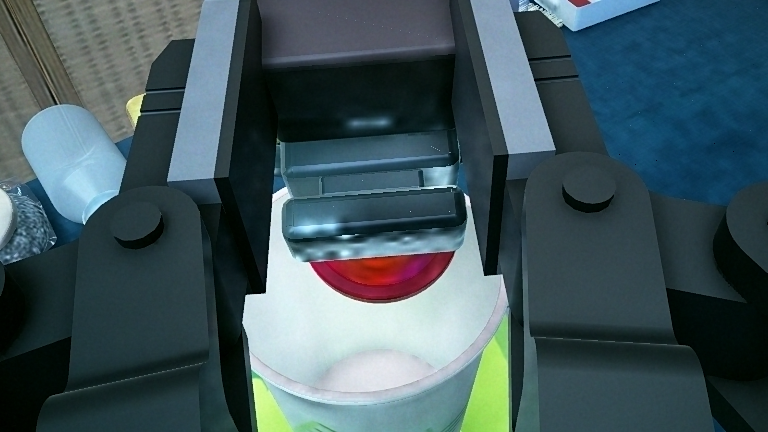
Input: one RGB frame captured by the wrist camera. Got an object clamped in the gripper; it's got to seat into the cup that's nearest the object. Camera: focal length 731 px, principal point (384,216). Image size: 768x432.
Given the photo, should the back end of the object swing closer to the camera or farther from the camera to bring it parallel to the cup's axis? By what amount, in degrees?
Farther, 19°
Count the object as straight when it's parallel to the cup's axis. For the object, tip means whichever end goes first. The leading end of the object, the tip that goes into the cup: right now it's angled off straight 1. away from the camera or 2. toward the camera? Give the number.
1
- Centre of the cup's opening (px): (362,268)
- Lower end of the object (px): (380,230)
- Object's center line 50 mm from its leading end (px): (367,125)
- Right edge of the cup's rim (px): (497,250)
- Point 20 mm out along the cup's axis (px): (354,215)
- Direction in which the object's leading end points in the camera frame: [0.04, 0.38, 0.92]
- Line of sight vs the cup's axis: 38°
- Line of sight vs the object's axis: 22°
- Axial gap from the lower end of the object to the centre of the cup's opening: 13.5 mm
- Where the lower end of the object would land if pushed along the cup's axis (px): (384,265)
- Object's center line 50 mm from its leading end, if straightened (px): (360,56)
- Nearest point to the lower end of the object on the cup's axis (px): (357,233)
